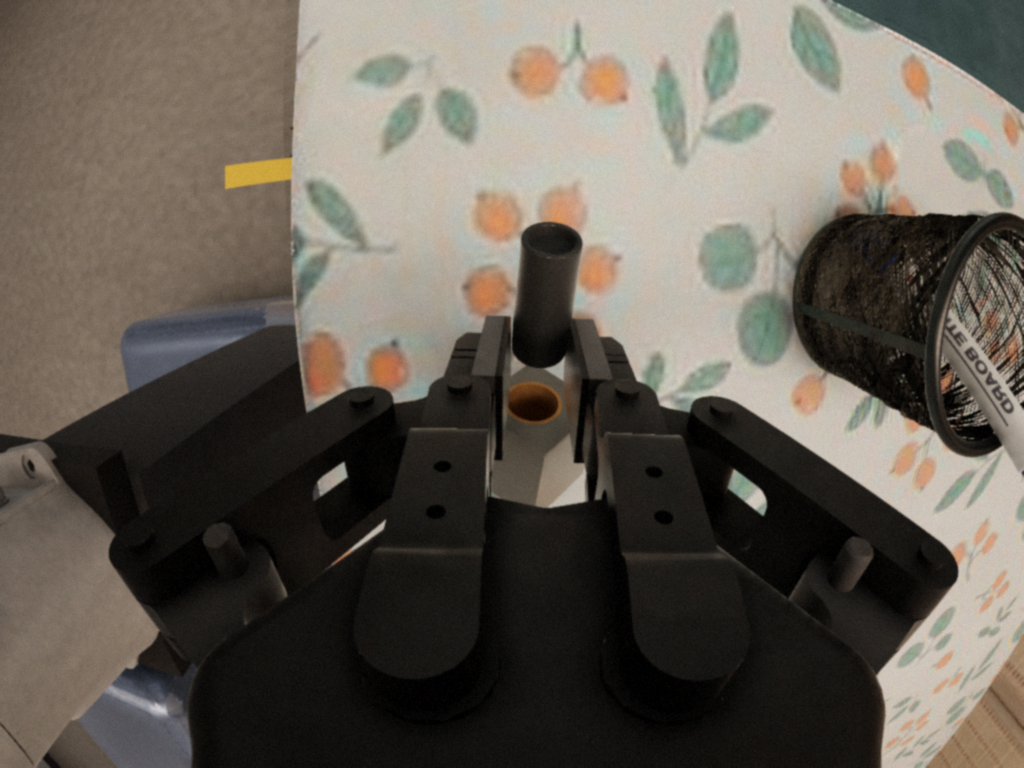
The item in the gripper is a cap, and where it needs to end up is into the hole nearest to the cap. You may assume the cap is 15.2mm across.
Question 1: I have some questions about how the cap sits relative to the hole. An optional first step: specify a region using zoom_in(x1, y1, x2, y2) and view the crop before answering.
zoom_in(390, 240, 680, 530)
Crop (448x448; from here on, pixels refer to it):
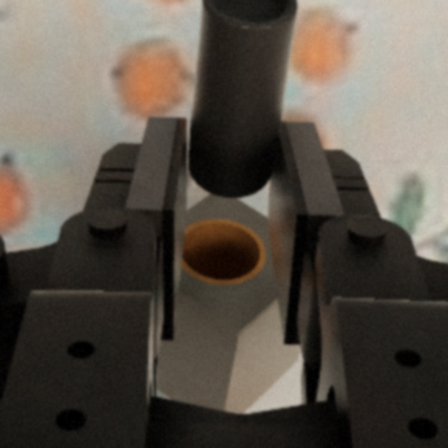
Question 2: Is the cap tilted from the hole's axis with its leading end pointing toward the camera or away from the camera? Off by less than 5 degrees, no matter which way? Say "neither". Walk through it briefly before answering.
If it were straight, the cap would be seen about 51° from end-on
It's seen about 42° from end-on
Its back end leans 51 - 42 = 9° toward the camera, so its leading end points away from the camera
Final answer: Away
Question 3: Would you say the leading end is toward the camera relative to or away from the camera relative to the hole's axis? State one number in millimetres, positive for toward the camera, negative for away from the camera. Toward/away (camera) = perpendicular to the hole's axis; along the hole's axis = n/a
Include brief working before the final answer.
Leading end at (230, 166), hole at (220, 250)
Gap along the axis ≈ 23.4 mm
Pushed straight in, it lands at (217, 257)
Its miss has a component of 7.0 px toward the camera
Scale that way ≈ 3.53 px/mm
Offset = 7.0 / 3.53 = 2.0 mm
Final answer: 2.0
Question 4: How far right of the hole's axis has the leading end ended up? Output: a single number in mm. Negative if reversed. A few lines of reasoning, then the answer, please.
Leading end at (230, 166), hole at (220, 250)
Gap along the axis ≈ 23.4 mm
Pushed straight in, it lands at (217, 257)
Its miss has a component of 1.5 px left
Scale that way ≈ 4.99 px/mm
Offset = 1.5 / 4.99 = 0.3 mm
Final answer: -0.3
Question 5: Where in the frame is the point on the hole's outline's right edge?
(260, 255)
